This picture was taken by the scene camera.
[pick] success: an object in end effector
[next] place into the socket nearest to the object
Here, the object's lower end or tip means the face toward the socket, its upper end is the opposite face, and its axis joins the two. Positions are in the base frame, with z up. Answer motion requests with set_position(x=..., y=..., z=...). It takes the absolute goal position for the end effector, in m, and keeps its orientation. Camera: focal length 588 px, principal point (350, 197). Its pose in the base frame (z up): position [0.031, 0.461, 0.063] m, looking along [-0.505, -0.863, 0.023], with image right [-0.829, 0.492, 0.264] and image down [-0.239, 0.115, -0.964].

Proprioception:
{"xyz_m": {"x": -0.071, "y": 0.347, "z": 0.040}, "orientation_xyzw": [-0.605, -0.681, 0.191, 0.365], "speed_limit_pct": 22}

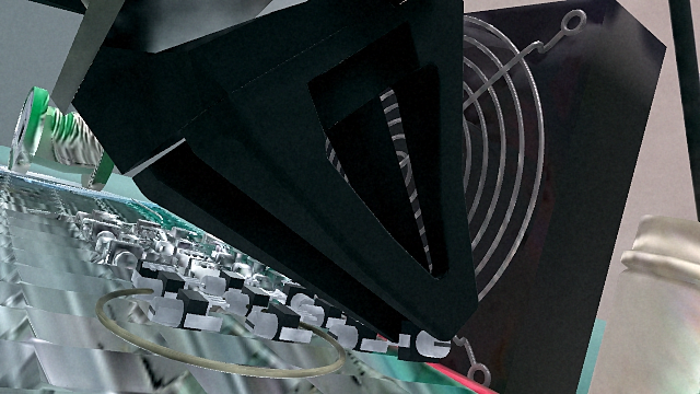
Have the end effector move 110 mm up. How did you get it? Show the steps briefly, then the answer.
Now at {"x": -0.071, "y": 0.347, "z": 0.040}
Move by {"x": 0.000, "y": 0.000, "z": 0.110}
x: -0.071 + 0.000 = -0.071
y: 0.347 + 0.000 = 0.347
z: 0.040 + 0.110 = 0.150
Answer: set_position(x=-0.071, y=0.347, z=0.150)

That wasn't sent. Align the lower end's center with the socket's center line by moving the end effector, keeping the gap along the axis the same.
set_position(x=-0.068, y=0.347, z=0.040)

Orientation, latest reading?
[-0.605, -0.681, 0.191, 0.365]
